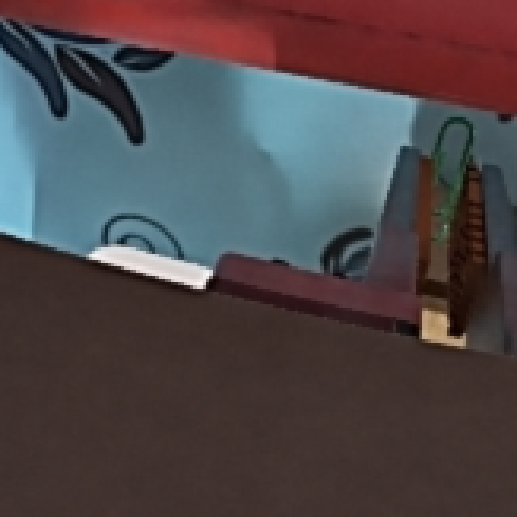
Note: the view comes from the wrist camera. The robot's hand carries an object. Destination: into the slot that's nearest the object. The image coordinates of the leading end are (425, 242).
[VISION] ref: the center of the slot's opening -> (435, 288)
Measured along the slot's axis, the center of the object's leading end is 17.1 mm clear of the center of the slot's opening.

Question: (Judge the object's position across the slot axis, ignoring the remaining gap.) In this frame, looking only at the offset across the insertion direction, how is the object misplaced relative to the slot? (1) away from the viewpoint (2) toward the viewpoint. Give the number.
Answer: 2
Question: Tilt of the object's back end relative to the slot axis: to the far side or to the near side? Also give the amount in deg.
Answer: Far side, 5.7 degrees
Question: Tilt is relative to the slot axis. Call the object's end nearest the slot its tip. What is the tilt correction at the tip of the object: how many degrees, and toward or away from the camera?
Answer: 5.7° away from the camera
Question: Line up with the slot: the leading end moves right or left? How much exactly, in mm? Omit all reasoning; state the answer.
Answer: Right, 5.6 mm
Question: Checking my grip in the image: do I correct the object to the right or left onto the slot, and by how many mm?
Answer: Right, 5.6 mm
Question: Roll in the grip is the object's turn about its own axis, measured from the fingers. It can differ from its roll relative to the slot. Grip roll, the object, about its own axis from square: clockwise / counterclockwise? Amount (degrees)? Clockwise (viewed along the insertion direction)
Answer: Can't tell exactly from this view: probably between 10.0 degrees clockwise and 23.0 degrees counterclockwise. I'd look again from closer, or from another side.
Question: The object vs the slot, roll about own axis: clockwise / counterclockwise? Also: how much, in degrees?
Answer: Hard to tell from this view: somewhere between 4.0 degrees clockwise and 29.0 degrees counterclockwise. A closer look or another angle would help.
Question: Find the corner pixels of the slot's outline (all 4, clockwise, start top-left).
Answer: (409, 274), (462, 287), (462, 303), (407, 290)
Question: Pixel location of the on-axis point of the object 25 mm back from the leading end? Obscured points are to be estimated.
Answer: (459, 138)
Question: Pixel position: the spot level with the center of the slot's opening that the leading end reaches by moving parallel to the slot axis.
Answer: (404, 300)
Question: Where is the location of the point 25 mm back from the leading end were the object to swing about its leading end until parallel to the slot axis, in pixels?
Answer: (459, 144)
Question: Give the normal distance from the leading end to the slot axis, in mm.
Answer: 9.5 mm
